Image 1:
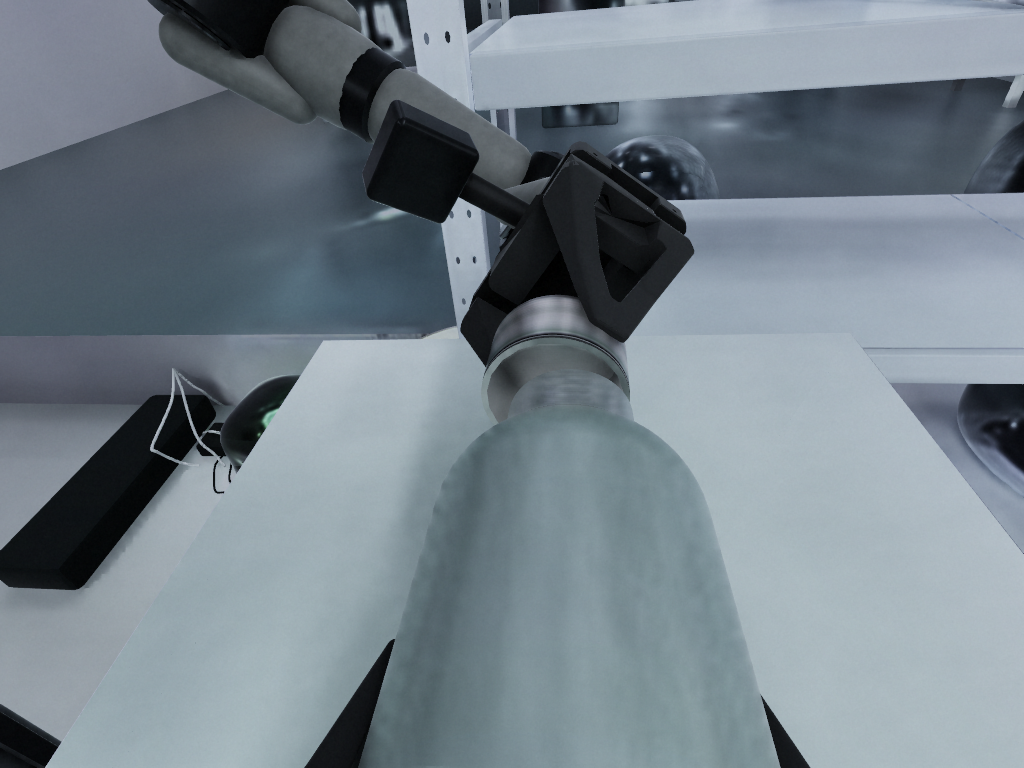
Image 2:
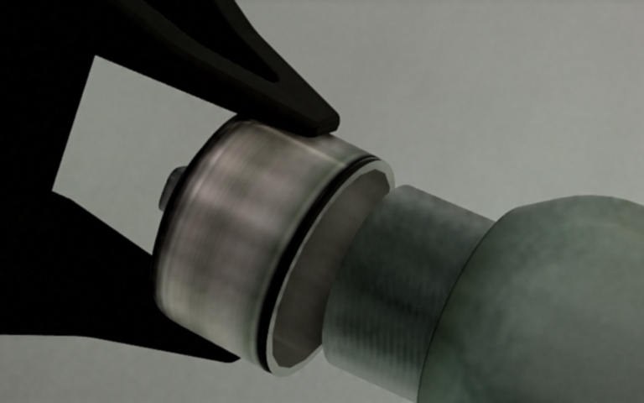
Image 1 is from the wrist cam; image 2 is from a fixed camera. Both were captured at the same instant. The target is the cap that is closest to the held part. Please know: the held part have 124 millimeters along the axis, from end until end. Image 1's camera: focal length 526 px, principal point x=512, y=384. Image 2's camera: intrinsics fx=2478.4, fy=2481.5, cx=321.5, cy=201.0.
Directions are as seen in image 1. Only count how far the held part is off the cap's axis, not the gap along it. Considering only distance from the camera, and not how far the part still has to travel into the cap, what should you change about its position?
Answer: Move it closer to the camera
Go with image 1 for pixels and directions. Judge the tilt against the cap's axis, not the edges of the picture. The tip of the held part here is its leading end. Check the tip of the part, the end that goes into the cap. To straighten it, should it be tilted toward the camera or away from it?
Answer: Toward the camera
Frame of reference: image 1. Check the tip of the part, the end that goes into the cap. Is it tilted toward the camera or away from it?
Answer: Away from it
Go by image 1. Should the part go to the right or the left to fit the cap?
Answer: It should go to the left.
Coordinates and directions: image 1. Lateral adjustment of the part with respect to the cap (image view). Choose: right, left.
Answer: Left
